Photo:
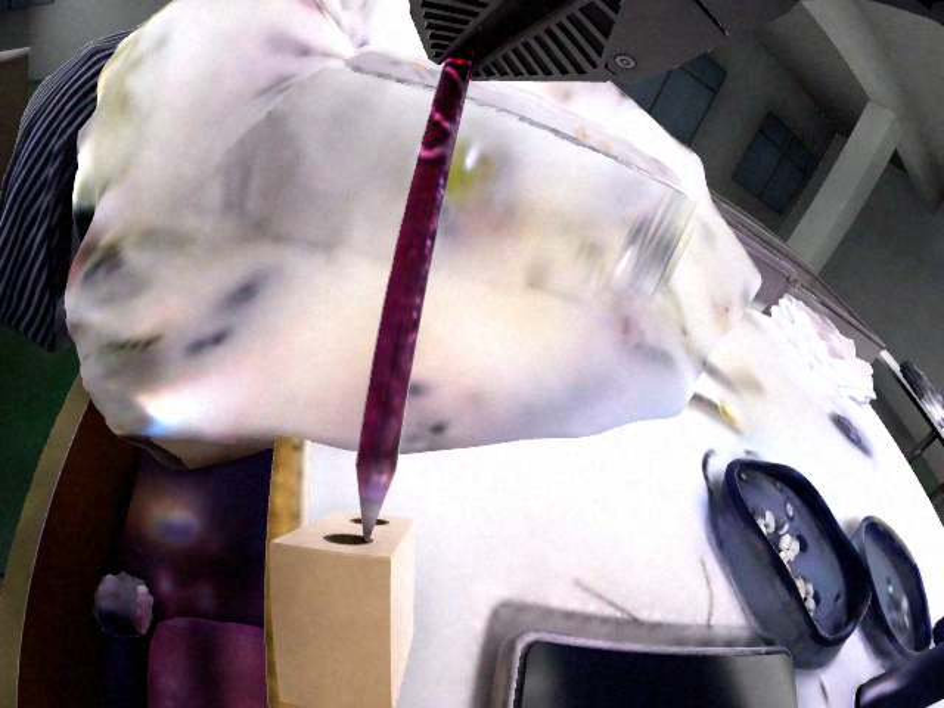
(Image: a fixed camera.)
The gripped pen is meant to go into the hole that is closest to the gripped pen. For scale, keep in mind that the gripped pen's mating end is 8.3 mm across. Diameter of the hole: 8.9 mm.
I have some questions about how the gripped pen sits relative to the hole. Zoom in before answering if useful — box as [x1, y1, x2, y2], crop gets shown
[260, 410, 430, 580]
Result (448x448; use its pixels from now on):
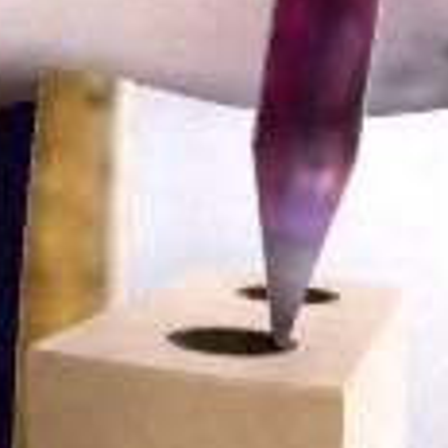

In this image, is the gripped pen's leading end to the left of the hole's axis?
no

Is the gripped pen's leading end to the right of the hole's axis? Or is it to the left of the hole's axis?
right

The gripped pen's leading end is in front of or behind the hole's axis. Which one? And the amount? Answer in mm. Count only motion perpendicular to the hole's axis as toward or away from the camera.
in front, 4 mm

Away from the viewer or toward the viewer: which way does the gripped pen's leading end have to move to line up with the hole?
away

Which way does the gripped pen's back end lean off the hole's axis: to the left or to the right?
right
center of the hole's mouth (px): (232, 341)
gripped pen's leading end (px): (279, 343)
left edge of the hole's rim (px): (176, 337)
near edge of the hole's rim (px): (231, 354)
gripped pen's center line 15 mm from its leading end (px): (304, 150)
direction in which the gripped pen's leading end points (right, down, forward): [-0.13, 0.97, -0.22]
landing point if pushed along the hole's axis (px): (279, 356)
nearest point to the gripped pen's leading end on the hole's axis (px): (232, 328)
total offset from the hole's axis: 6 mm
